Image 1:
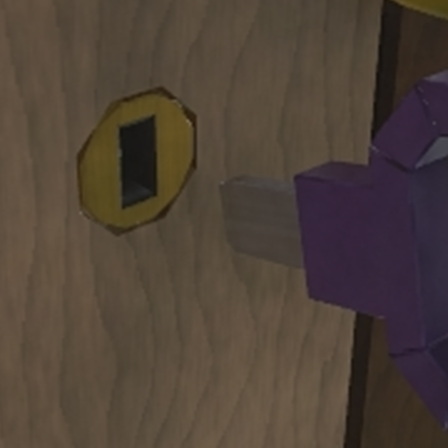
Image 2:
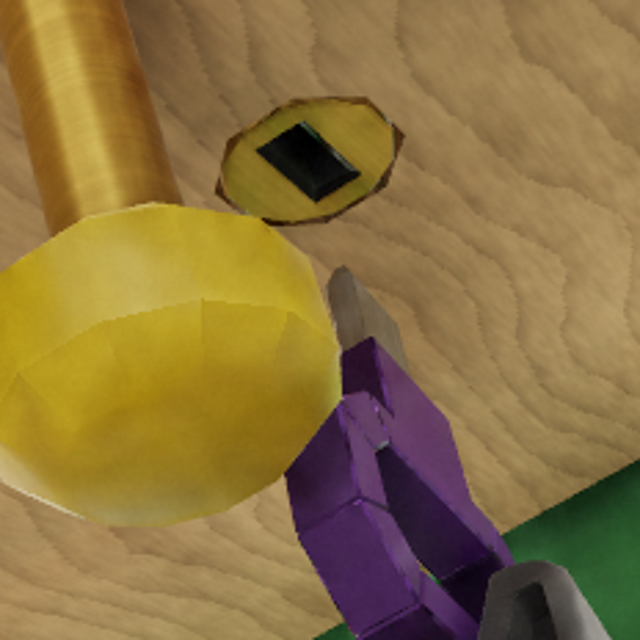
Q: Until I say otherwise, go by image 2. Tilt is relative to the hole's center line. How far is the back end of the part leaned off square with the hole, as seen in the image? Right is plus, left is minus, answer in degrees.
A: -4°
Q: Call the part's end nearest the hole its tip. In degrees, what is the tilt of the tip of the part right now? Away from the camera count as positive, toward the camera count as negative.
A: +15°
